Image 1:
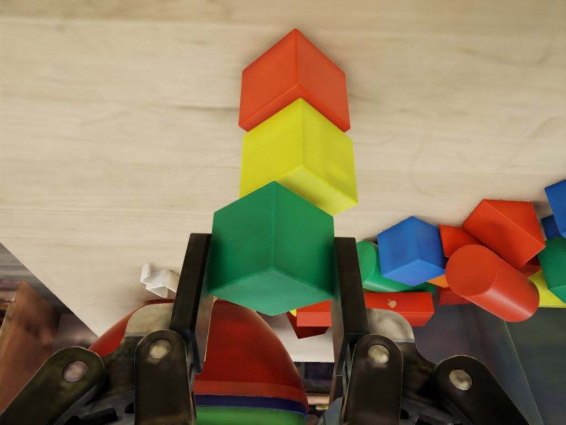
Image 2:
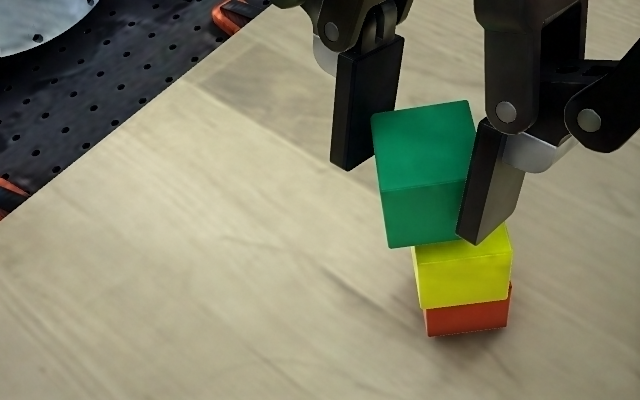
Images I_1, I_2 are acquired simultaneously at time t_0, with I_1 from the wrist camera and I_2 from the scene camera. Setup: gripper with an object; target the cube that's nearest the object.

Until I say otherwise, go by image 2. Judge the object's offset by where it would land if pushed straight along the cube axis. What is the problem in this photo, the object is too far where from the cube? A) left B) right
A
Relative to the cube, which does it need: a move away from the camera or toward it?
toward
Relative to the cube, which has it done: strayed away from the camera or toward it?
away
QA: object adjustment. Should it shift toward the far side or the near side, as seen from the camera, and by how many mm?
Near side, 3.0 mm
